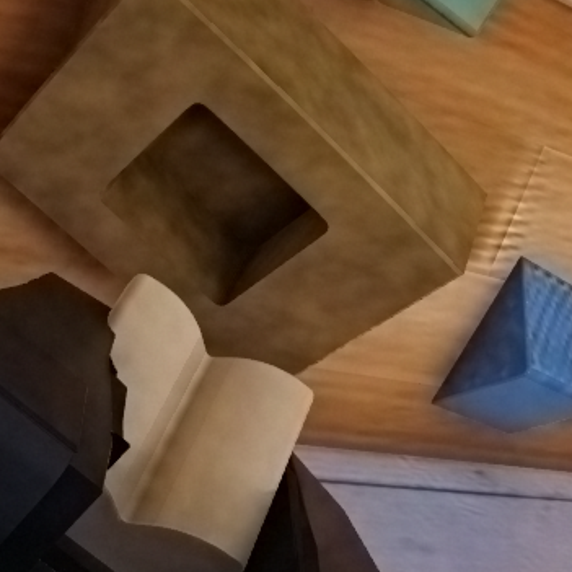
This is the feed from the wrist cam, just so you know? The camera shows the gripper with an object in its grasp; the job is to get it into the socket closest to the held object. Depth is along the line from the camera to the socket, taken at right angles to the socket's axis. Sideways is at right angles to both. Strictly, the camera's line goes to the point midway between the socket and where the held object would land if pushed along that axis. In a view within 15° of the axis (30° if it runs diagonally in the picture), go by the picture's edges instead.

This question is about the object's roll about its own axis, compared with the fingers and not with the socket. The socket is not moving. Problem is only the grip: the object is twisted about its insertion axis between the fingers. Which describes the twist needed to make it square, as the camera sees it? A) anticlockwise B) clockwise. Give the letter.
B

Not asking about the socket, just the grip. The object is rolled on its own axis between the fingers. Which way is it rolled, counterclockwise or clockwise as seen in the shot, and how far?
Counterclockwise, 9°

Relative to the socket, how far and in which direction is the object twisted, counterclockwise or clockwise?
It's twisted 9° counterclockwise.

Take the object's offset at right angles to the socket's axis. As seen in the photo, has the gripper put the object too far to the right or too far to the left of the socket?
It has put it too far to the right.
